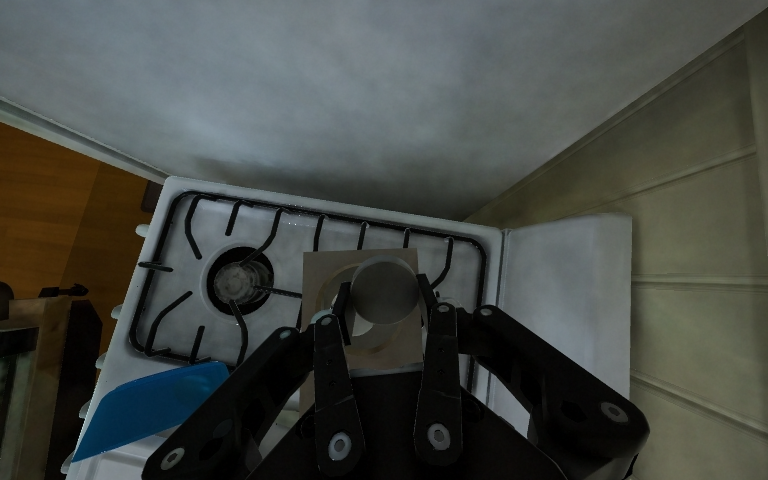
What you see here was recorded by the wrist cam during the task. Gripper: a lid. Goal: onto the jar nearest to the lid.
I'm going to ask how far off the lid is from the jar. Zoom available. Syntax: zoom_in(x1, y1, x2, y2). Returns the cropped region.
zoom_in(300, 200, 470, 370)
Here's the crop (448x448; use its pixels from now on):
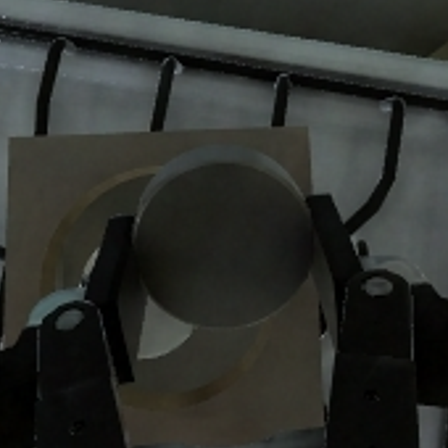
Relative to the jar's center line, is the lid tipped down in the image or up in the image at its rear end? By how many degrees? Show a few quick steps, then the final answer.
Leading end at (221, 226)
10 mm back along its center line: (223, 242)
If it were straight, that would be at (221, 228)
The difference has a component of 14.1 px down in the image
At about 4.18 px/mm, that's 14.1 / 4.18 = 3.4 mm
Its rear end leans asin(3.4 / 10) = 20° that way, so its leading end points up in the image
Answer: down, 20 degrees
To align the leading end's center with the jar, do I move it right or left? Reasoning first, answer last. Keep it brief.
Leading end at (221, 226), jar at (141, 293)
Gap along the axis ≈ 32.8 mm
Pushed straight on, it lands at (224, 220)
Its miss has a component of 82.0 px right
Scale that way ≈ 3.19 px/mm
Offset = 82.0 / 3.19 = 25.7 mm
Answer: left
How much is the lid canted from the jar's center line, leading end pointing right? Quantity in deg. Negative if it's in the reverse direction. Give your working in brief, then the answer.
Leading end at (221, 226)
10 mm back along its center line: (223, 242)
If it were straight, that would be at (221, 228)
The difference has a component of 2.1 px right
At about 4.09 px/mm, that's 2.1 / 4.09 = 0.5 mm
Its rear end leans asin(0.5 / 10) = 3° that way, so its leading end points left
Answer: -3
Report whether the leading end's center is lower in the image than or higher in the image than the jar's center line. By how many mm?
higher, 22.4 mm
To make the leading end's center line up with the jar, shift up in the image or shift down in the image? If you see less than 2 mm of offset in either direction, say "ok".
down
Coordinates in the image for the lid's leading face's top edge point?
(222, 143)
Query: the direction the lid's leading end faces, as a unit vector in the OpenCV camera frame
[-0.03, -0.20, 0.98]
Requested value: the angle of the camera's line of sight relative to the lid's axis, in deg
23 degrees
